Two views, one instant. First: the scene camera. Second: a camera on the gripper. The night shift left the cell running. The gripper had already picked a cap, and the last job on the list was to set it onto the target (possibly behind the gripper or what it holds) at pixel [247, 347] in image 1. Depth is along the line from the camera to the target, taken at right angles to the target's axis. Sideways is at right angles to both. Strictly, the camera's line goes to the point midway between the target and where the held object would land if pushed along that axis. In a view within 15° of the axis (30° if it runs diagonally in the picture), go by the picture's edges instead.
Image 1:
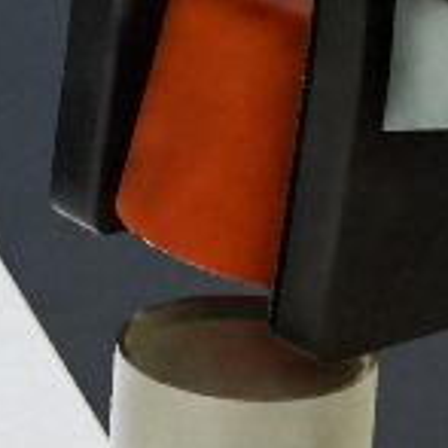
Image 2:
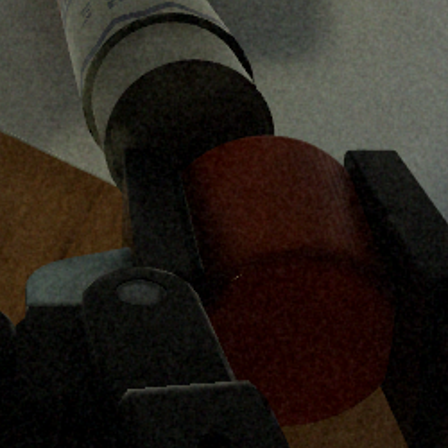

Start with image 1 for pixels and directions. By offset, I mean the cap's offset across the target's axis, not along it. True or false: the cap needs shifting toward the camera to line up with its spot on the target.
True
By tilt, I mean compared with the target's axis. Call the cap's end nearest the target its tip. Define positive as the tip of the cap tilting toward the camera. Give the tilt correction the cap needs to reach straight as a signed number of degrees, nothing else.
-7
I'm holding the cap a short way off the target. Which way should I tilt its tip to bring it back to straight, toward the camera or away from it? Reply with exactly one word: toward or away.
away
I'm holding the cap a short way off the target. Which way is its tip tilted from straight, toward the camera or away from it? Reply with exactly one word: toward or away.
toward
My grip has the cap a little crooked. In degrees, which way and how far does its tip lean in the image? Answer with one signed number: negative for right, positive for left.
10°
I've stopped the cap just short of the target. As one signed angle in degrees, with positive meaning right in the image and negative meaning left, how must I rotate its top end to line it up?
-10°
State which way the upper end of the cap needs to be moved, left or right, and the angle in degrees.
Left, 10 degrees
